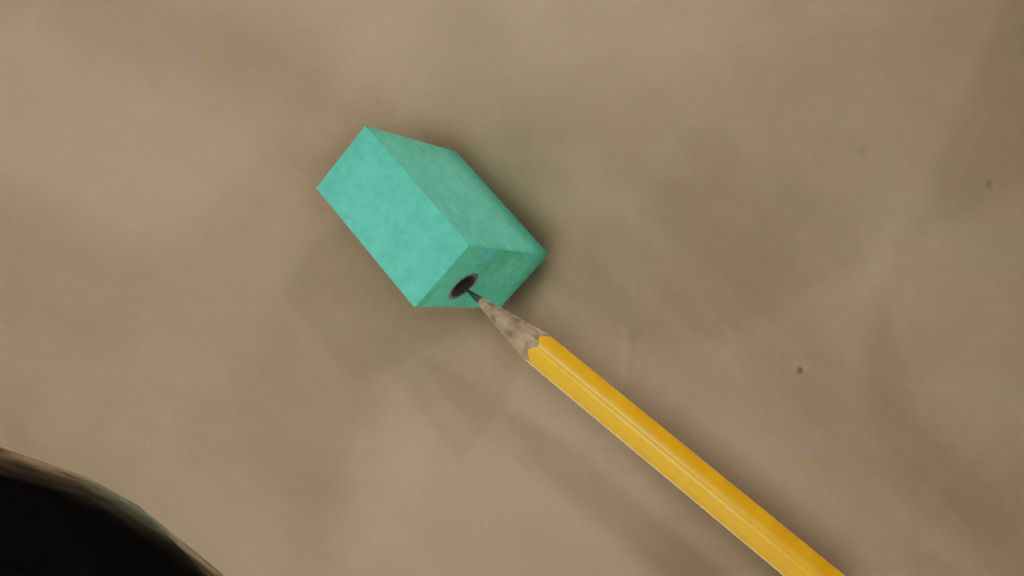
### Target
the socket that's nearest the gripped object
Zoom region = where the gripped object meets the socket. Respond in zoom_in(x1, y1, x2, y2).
zoom_in(410, 250, 570, 410)
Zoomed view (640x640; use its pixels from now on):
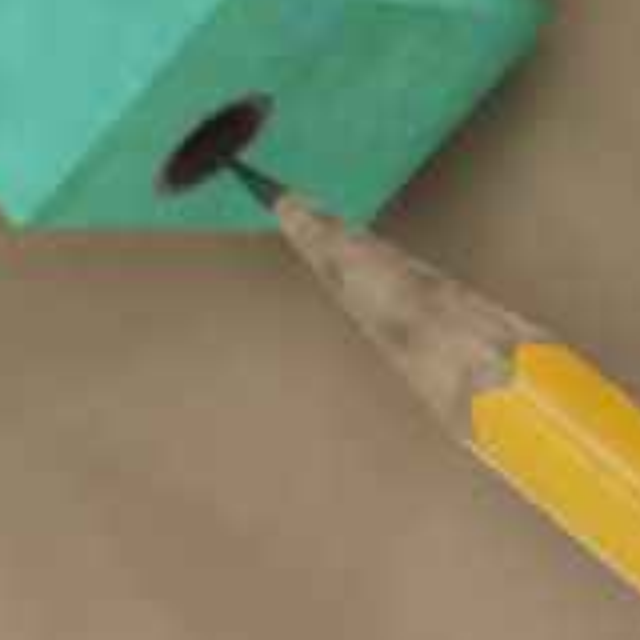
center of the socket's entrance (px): (213, 144)
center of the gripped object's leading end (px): (229, 160)
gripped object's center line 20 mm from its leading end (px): (513, 395)
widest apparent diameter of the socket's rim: 120 px
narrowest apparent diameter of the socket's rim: 43 px
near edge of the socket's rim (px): (199, 127)
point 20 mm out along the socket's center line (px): (450, 423)
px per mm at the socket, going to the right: 19.0
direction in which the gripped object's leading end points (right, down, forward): [-0.73, -0.59, 0.35]
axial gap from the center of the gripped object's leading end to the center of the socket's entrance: 2.0 mm
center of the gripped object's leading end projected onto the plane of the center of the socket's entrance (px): (206, 133)
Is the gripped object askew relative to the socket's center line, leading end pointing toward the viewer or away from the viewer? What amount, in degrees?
away, 2 degrees
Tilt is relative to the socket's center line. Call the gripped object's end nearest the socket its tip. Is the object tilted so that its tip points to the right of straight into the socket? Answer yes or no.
no
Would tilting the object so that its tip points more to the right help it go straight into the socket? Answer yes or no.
yes
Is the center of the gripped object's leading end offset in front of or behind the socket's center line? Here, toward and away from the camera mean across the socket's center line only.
in front
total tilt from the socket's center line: 9 degrees
